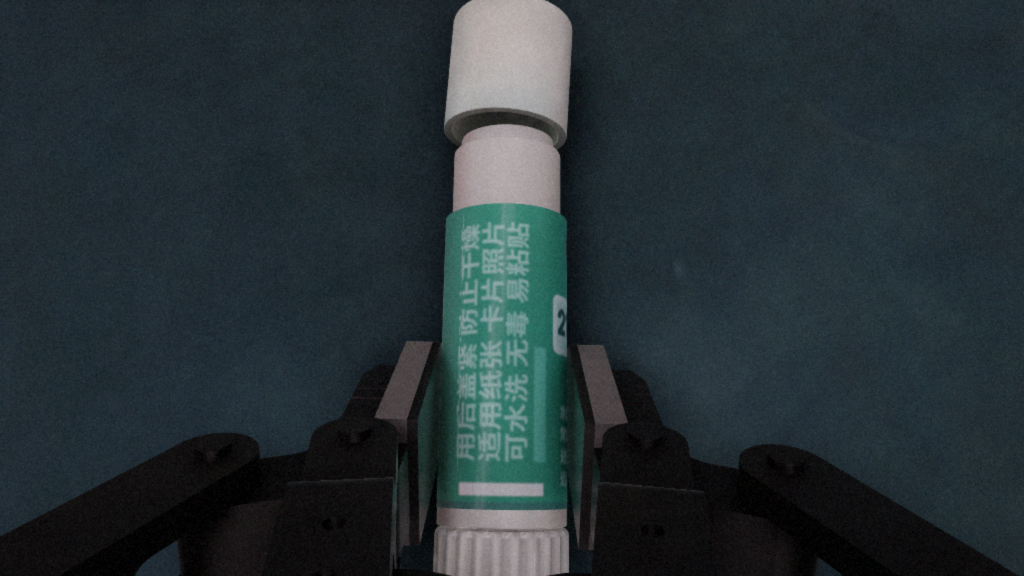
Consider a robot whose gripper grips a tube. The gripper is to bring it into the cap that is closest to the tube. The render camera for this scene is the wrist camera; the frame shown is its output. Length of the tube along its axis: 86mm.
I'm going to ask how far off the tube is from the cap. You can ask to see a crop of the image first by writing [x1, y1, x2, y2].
[260, 30, 760, 530]
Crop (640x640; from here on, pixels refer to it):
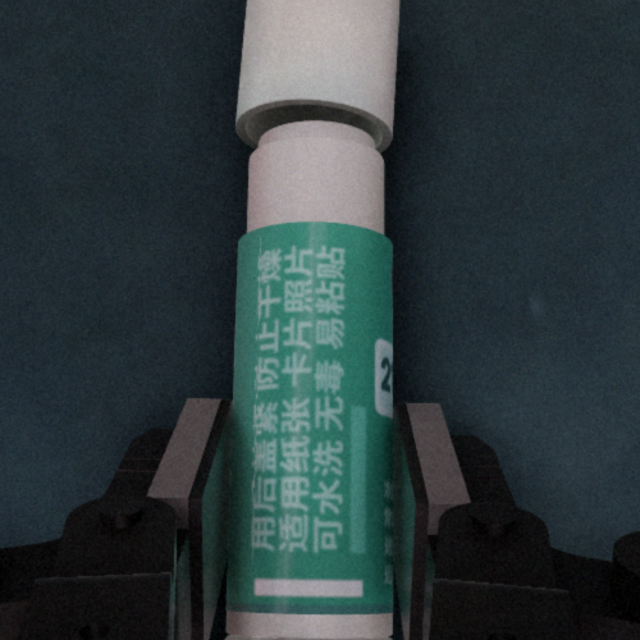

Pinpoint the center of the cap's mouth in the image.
(313, 134)

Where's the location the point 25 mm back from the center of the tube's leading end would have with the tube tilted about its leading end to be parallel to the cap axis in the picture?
(306, 296)

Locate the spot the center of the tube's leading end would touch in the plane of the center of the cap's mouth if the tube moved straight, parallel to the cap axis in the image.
(317, 135)

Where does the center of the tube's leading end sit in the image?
(316, 144)

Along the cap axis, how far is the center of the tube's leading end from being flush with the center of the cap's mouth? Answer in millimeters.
1.6 mm

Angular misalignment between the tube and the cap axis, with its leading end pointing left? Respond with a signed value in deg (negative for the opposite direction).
3

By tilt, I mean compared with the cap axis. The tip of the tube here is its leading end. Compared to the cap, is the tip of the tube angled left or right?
Left.

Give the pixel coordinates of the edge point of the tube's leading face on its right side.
(375, 146)

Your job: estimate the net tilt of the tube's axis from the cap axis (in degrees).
3
